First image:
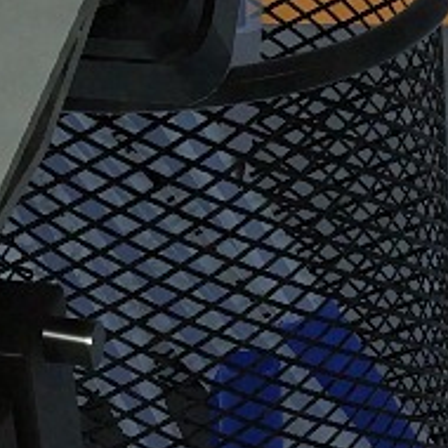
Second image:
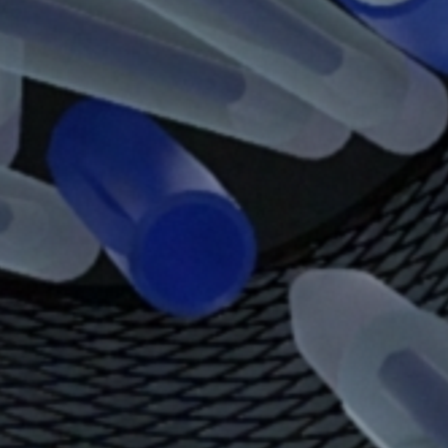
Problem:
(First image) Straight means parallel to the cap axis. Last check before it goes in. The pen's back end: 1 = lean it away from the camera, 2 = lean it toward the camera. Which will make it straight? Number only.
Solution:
2
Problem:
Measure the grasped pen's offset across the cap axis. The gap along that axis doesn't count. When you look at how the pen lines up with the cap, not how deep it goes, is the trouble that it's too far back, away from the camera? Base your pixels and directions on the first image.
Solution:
Yes
